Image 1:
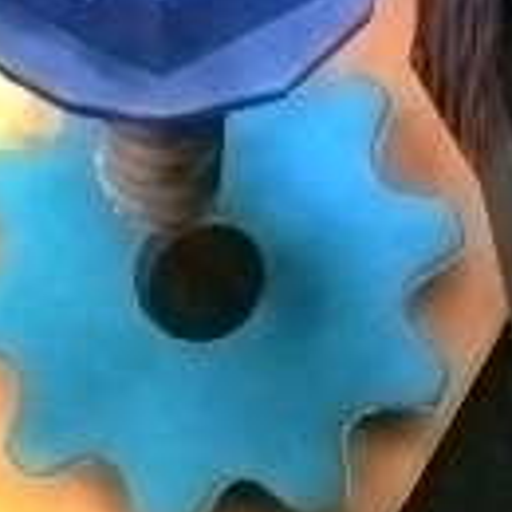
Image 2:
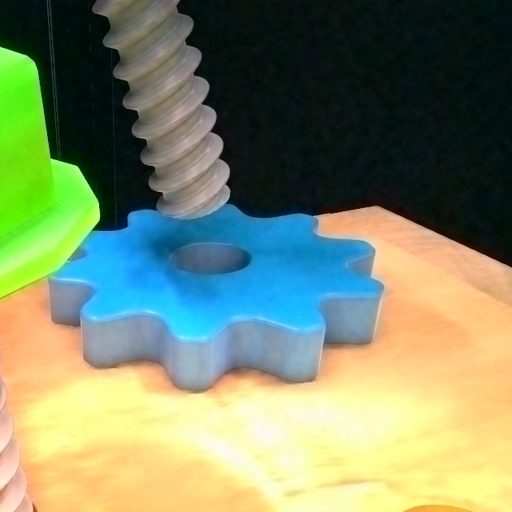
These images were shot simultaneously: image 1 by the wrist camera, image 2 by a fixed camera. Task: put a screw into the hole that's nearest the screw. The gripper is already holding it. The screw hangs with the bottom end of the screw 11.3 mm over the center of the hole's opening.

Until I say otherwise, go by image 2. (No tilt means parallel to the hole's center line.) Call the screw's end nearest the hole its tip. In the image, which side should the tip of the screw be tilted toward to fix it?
Left
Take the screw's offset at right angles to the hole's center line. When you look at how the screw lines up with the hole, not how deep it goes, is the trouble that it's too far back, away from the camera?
No
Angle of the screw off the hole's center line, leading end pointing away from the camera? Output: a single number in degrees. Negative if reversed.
8
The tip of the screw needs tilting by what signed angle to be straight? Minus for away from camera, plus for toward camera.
+8°
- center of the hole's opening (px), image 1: (199, 276)
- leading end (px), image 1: (164, 185)
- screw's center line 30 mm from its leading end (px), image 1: (166, 33)
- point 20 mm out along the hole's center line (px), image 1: (168, 254)
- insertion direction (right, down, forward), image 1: [0.20, 0.31, 0.93]
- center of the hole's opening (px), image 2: (209, 257)
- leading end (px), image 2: (194, 205)
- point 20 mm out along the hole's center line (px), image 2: (215, 131)
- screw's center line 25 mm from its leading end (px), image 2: (144, 30)
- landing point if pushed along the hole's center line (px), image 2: (191, 275)
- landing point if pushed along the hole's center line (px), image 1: (181, 202)
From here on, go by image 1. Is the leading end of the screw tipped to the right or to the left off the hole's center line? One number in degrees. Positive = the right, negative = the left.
-9
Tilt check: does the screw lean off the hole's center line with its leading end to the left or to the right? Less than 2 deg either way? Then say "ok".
left
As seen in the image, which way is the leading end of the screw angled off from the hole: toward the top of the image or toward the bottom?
bottom
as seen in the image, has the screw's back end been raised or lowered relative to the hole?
it's been raised.
